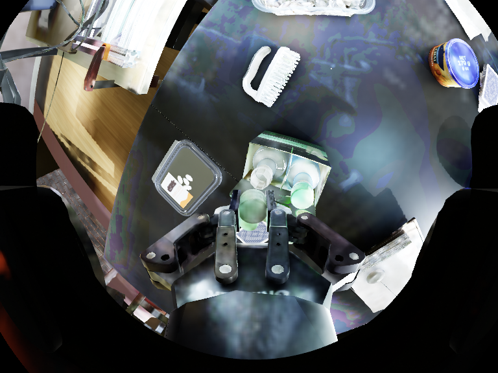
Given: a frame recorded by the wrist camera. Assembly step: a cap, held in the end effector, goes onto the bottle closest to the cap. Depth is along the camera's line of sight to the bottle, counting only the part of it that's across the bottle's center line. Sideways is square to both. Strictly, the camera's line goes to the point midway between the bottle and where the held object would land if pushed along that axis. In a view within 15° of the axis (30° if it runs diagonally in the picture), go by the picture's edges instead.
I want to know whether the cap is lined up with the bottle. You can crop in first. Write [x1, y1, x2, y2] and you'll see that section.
[200, 130, 300, 230]
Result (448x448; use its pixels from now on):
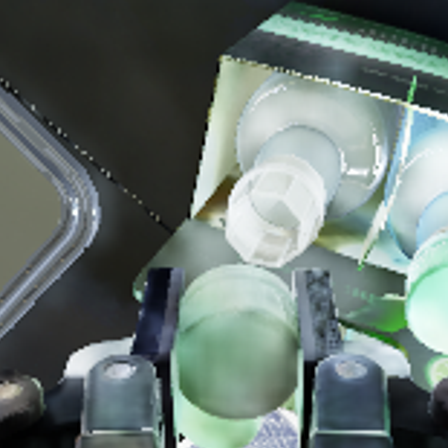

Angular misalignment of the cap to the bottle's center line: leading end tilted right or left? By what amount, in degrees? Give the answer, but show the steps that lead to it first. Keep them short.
Leading end at (238, 318)
20 mm back along its center line: (237, 368)
If it were straight, that would be at (212, 368)
The difference has a component of 22.0 px right
At about 5.32 px/mm, that's 22.0 / 5.32 = 4.1 mm
Its rear end leans asin(4.1 / 20) = 12° that way, so its leading end points left
=> 12° left

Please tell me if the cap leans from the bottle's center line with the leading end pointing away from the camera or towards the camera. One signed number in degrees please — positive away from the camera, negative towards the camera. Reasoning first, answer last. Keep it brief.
Leading end at (238, 318)
20 mm back along its center line: (237, 368)
If it were straight, that would be at (212, 368)
The difference has a component of 10.6 px towards the camera
At about 4.36 px/mm, that's 10.6 / 4.36 = 2.4 mm
Its rear end leans asin(2.4 / 20) = 7° that way, so its leading end points away from the camera
=> 7

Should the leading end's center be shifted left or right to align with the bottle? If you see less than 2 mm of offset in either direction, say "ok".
left

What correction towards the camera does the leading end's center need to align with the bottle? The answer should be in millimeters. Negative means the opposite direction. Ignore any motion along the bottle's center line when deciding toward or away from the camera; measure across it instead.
3.5

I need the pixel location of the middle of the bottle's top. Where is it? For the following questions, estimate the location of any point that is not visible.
(265, 229)

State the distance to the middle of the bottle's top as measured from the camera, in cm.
21.4 cm

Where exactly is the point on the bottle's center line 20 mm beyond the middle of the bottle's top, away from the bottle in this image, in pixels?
(246, 264)

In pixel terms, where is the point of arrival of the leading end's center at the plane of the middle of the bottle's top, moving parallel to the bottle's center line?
(274, 248)
